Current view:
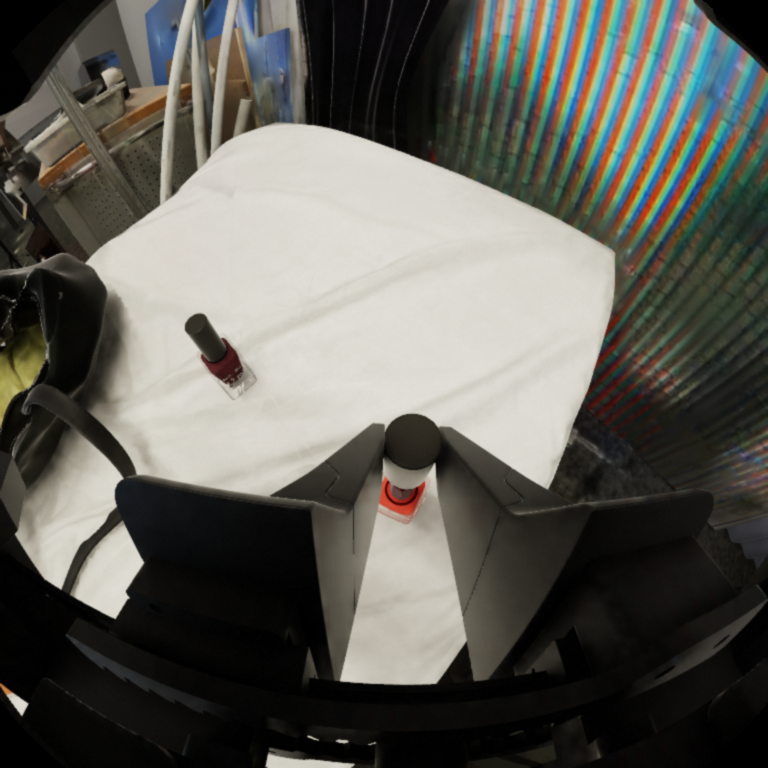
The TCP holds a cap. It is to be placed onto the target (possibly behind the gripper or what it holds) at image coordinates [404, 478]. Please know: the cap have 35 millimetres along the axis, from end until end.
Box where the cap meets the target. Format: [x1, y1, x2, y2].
[370, 430, 470, 530]
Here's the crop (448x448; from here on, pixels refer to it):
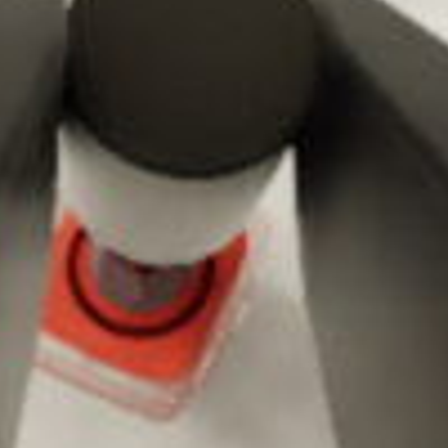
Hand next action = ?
Move the cap 1 mm right and 2 mm toward the top of the picture. Then slide it straight on.
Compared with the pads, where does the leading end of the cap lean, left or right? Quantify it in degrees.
Right, 2°
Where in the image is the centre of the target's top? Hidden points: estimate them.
(154,215)
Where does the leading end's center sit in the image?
(163,168)
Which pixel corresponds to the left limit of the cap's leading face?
(63,168)
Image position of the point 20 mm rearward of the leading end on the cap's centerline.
(178,106)
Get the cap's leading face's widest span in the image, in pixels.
200 px
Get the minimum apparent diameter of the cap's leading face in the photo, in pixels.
192 px
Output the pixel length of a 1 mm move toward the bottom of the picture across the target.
9.4
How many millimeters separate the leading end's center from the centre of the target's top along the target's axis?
Unclear when looking along the axis: about 25 to 43 mm. A look from the side would help.
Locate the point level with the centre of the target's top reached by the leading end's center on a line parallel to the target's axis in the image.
(146,236)
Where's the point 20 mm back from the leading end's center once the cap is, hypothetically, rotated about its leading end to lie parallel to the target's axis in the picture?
(180,104)
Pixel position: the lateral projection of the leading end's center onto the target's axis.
(173,143)
